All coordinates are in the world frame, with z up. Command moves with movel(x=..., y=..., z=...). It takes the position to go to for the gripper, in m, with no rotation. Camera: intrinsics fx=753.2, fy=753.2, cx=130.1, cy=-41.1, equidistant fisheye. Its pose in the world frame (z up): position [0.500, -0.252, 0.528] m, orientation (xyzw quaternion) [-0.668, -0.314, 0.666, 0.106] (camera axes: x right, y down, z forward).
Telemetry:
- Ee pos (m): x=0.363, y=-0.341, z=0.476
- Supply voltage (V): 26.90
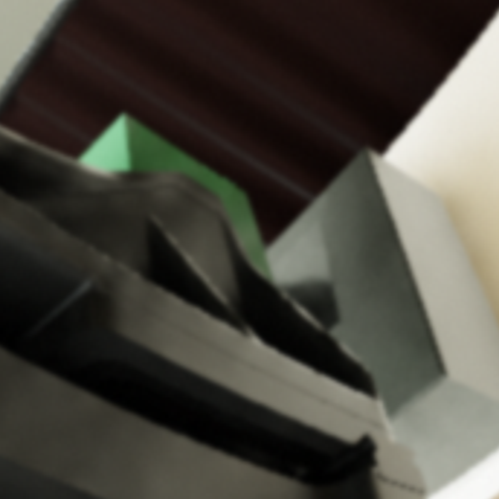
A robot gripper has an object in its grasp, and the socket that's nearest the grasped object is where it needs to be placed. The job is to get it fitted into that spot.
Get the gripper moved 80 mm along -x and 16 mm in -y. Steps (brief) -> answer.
Now at x=0.363, y=-0.341, z=0.476
Move by x=-0.080, y=-0.016, z=0.000
x: 0.363 - 0.080 = 0.283
y: -0.341 - 0.016 = -0.357
z: 0.476 + 0.000 = 0.476
Answer: movel(x=0.283, y=-0.357, z=0.476)
